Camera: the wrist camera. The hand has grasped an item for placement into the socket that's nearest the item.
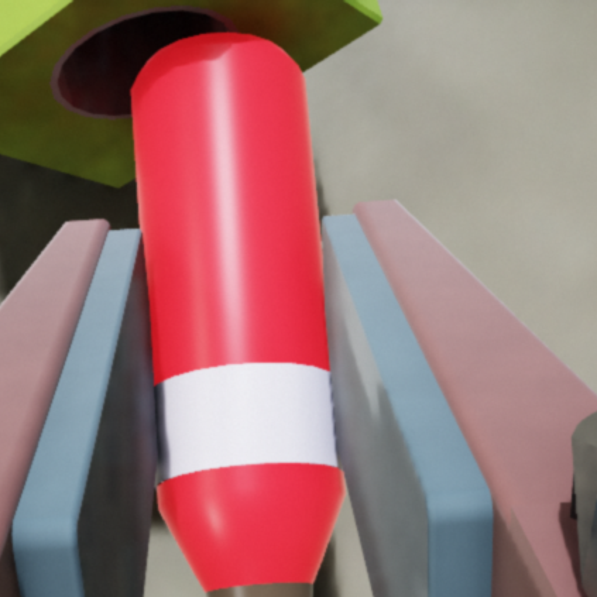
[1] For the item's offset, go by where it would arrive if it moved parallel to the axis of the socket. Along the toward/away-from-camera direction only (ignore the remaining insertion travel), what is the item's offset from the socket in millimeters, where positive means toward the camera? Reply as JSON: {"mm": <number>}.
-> {"mm": -0.7}

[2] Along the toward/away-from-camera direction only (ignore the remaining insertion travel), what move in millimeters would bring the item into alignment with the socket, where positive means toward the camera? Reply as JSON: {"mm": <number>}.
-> {"mm": 0.7}

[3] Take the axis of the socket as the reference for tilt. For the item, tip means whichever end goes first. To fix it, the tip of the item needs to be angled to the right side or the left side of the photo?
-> It needs to be angled to the left side.

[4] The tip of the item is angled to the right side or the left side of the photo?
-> It is angled to the right side.

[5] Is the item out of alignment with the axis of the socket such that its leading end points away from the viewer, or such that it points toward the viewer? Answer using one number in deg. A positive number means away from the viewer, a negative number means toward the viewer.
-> 1
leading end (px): (216, 73)
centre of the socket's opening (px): (146, 66)
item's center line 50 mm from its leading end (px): (257, 567)
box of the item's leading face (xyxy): [133, 26, 300, 113]
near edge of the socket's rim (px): (129, 18)
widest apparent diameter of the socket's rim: 180 px
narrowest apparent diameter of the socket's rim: 94 px
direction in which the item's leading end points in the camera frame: [-0.08, -0.98, 0.20]
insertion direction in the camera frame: [-0.28, -0.94, 0.19]
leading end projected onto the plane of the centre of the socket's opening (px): (209, 50)
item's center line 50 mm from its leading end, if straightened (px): (364, 547)
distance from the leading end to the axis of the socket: 6.6 mm
